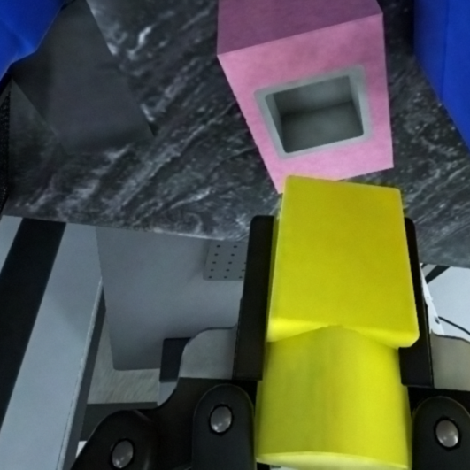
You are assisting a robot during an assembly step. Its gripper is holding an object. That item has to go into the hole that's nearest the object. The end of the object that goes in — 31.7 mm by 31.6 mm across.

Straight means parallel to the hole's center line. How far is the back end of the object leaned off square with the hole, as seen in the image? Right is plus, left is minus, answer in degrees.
-11°
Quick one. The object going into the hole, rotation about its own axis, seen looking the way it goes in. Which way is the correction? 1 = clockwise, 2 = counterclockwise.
2
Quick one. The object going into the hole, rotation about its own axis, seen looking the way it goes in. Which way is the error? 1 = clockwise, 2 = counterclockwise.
1
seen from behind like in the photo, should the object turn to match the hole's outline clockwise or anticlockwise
anticlockwise
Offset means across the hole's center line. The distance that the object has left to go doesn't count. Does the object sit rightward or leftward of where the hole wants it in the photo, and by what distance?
Leftward, 2 mm
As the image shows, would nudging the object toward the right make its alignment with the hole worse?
No
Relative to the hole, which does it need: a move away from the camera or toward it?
away
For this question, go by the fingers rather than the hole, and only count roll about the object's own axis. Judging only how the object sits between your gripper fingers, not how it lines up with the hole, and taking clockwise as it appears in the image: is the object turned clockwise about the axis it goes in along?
Yes
